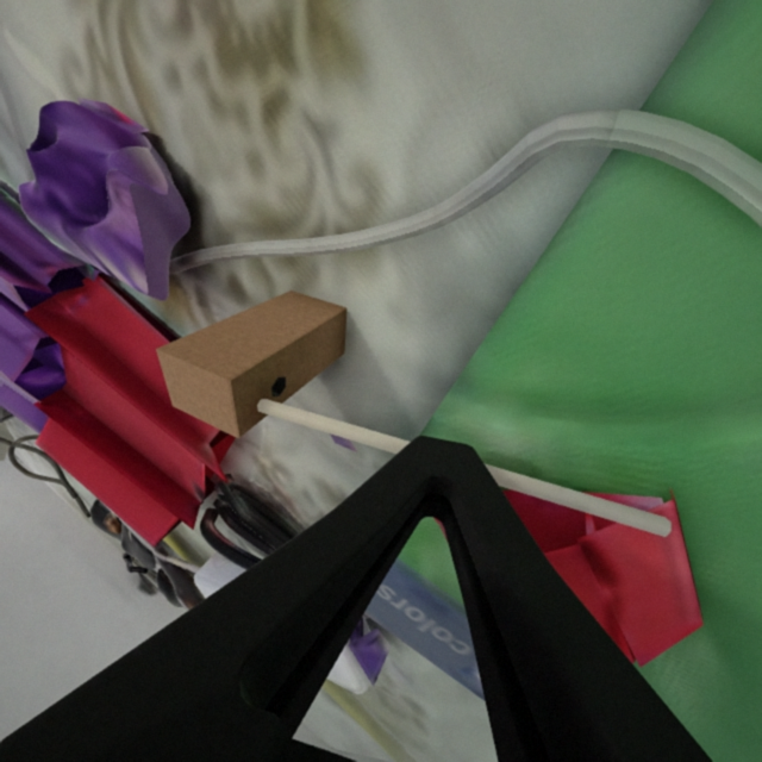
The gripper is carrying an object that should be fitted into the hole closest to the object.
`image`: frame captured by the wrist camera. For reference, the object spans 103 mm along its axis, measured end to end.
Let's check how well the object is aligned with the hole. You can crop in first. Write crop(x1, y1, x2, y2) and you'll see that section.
crop(210, 330, 350, 470)
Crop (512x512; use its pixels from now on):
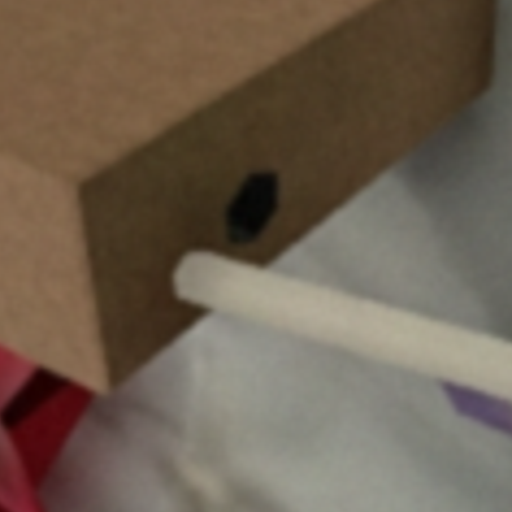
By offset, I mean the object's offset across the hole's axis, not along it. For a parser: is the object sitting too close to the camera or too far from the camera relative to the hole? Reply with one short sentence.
It is too close to the camera.
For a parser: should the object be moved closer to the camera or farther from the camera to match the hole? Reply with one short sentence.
It should be moved farther from the camera.
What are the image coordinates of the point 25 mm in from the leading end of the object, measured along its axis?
(471, 359)
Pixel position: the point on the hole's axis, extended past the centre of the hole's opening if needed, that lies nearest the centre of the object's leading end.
(259, 210)
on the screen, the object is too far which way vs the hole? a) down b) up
a
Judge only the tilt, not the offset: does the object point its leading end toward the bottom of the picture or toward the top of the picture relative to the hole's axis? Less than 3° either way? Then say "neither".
Down
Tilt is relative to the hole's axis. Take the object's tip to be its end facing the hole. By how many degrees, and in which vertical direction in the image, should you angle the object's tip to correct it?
6° up
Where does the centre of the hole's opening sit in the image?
(253, 207)
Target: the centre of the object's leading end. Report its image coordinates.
(186, 273)
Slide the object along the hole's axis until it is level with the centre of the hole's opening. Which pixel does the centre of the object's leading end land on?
(180, 270)
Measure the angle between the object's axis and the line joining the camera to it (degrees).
58°
